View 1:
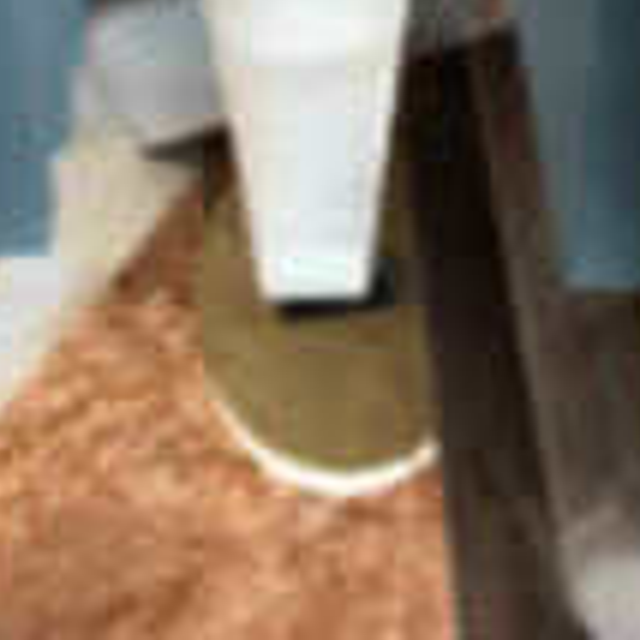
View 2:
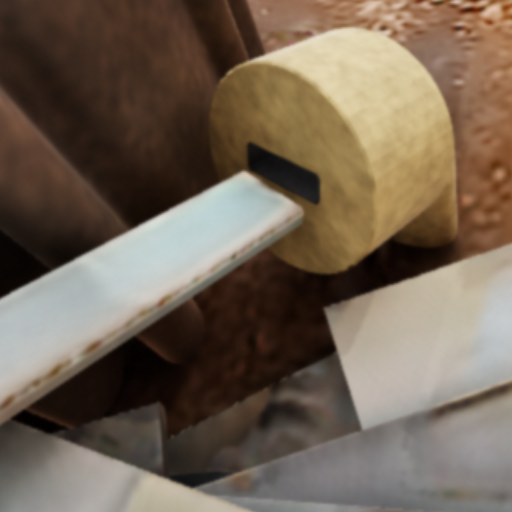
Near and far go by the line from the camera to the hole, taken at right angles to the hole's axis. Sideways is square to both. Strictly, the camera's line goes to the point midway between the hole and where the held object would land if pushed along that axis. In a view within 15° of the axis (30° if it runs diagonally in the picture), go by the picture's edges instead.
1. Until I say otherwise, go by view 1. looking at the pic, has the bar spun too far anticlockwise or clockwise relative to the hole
clockwise

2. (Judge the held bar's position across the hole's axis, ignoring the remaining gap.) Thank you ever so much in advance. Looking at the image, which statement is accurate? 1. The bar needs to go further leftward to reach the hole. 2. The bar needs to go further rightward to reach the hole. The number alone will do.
2
